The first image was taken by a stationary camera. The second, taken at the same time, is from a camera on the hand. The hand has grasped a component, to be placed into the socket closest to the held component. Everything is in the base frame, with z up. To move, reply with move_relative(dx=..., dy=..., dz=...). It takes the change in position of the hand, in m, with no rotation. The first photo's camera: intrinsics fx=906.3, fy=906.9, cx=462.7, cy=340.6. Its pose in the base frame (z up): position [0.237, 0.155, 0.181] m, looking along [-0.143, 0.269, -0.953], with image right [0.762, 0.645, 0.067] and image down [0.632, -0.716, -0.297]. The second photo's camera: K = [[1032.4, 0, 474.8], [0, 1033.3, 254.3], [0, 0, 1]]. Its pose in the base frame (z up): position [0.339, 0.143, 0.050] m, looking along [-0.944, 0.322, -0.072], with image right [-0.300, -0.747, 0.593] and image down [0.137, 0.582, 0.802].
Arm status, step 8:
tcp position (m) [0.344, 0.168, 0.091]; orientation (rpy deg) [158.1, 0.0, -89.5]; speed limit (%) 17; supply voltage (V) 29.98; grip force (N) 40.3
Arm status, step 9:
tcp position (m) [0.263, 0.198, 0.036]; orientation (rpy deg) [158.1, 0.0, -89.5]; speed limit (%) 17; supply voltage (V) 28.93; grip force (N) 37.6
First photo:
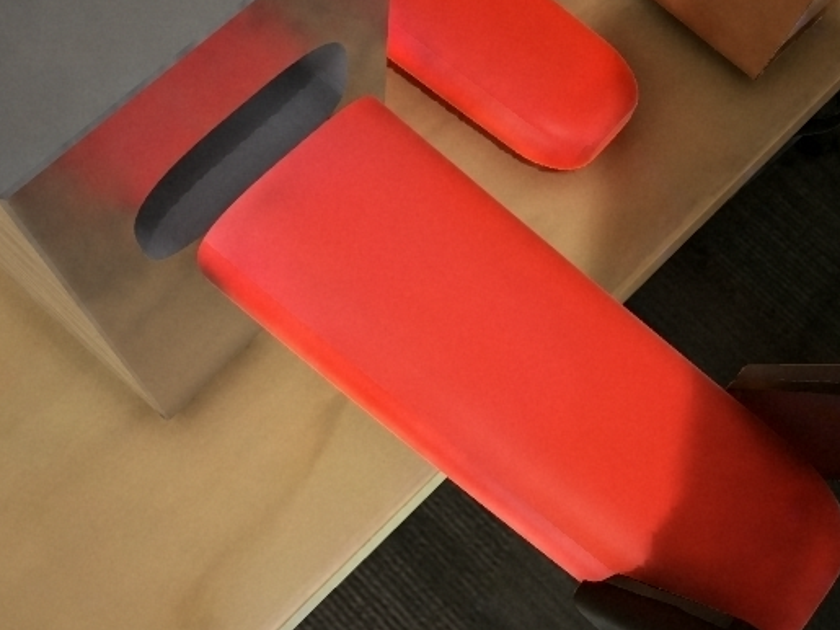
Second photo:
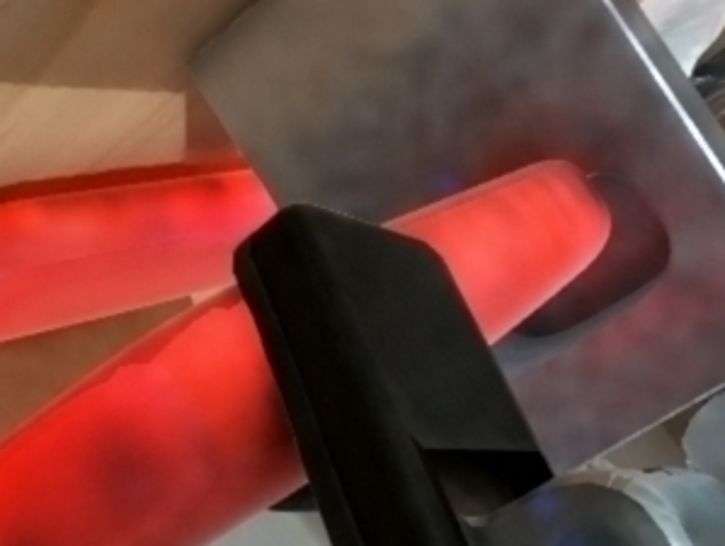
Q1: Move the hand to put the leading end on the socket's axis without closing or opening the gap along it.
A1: move_relative(dx=0.000, dy=-0.002, dz=0.008)
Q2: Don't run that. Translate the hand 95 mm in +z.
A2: move_relative(dx=0.000, dy=0.000, dz=0.095)
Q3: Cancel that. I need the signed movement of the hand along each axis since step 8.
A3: [-0.081, 0.030, -0.055]
